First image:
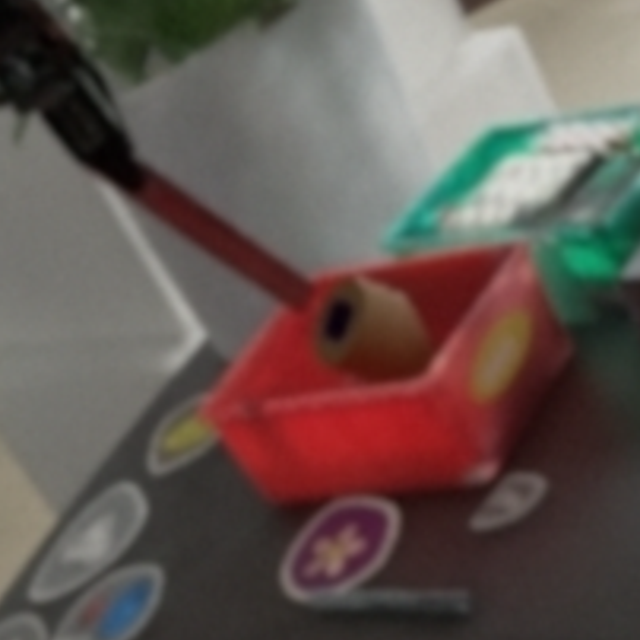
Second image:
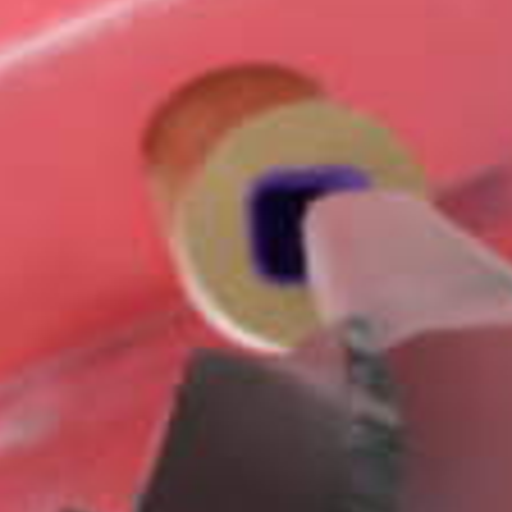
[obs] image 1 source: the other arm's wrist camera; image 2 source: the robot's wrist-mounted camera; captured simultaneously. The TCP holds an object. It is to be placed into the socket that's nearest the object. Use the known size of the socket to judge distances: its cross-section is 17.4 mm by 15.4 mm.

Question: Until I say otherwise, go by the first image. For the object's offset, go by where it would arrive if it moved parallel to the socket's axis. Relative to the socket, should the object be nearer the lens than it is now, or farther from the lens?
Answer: Nearer
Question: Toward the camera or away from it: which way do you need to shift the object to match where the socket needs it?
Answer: Toward
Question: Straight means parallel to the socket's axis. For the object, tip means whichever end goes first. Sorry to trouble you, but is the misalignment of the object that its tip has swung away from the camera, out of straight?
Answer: Yes
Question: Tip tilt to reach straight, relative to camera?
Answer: 8° toward the camera.
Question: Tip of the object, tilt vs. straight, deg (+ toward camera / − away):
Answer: -8°
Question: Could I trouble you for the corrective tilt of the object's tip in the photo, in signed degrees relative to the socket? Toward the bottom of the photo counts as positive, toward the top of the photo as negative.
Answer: -9°
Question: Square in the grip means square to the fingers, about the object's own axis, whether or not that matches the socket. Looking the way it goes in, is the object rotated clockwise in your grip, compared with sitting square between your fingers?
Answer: No
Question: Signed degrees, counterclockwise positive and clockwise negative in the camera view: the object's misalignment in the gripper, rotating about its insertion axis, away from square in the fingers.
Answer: 28°
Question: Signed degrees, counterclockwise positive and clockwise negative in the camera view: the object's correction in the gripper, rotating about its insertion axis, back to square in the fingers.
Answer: -28°
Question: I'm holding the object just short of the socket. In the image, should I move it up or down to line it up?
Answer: down
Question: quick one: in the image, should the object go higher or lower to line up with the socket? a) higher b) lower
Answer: b
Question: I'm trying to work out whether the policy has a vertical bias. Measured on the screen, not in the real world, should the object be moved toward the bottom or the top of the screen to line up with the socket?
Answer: Bottom
